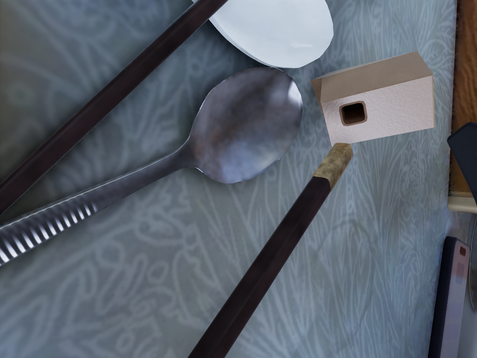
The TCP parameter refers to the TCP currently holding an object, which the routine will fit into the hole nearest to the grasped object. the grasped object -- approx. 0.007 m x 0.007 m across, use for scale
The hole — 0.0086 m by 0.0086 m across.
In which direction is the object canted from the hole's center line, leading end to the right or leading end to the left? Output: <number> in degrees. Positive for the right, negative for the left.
+23
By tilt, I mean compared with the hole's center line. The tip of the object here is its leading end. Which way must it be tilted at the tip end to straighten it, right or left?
left
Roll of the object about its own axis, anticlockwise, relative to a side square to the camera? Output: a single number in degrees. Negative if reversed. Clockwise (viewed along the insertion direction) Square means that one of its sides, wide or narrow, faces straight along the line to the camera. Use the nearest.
+33
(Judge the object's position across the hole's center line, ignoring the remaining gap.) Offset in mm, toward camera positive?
-7.4 mm
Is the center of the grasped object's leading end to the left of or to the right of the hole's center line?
left
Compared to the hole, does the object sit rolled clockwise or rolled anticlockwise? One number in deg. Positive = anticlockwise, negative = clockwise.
-3
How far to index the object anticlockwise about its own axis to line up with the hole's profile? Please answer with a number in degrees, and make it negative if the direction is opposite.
+3
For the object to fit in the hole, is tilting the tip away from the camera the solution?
Yes
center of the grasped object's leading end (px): (344, 148)
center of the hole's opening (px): (353, 113)
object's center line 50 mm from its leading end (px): (282, 242)
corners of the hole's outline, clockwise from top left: (340, 107), (362, 101), (365, 120), (344, 125)
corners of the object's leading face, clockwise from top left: (334, 140), (352, 142), (354, 156), (337, 155)
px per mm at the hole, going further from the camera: 2.2
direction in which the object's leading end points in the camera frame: [0.57, -0.63, 0.52]
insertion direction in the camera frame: [0.23, -0.62, 0.75]
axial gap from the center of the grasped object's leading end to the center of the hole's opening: 14.3 mm
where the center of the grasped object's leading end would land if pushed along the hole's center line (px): (343, 130)
